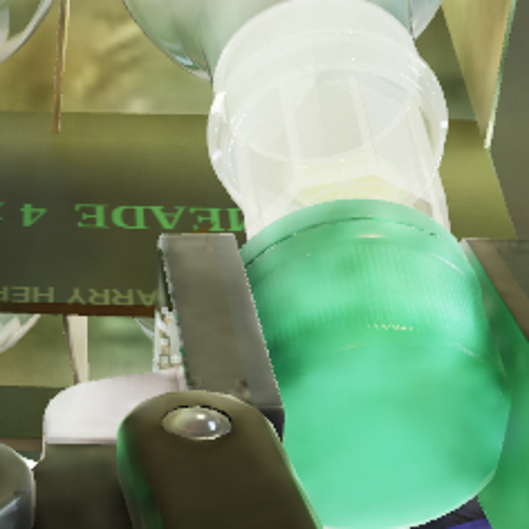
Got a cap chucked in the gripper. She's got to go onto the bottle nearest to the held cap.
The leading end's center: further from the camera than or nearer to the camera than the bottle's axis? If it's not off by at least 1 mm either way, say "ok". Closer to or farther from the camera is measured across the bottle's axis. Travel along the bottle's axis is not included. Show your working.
Leading end at (344, 297), bottle at (350, 246)
Gap along the axis ≈ 2.1 mm
Pushed straight on, it lands at (341, 283)
Its miss has a component of 35.0 px further from the camera
Scale that way ≈ 7.52 px/mm
Offset = 35.0 / 7.52 = 4.7 mm
Answer: further

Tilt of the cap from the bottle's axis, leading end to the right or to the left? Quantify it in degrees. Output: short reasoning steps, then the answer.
Leading end at (344, 297)
20 mm back along its center line: (376, 438)
If it were straight, that would be at (372, 441)
The difference has a component of 4.0 px to the right
At about 11.15 px/mm, that's 4.0 / 11.15 = 0.4 mm
Its back end leans asin(0.4 / 20) = 1° that way, so its leading end points to the left
Answer: left, 1°

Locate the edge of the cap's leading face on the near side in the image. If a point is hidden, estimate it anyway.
(323, 199)

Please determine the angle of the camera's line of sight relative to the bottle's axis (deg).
40°

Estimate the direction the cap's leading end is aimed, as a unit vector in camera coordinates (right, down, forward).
[0.02, -0.59, 0.81]

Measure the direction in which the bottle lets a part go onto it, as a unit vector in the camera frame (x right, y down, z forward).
[0.03, -0.61, 0.79]
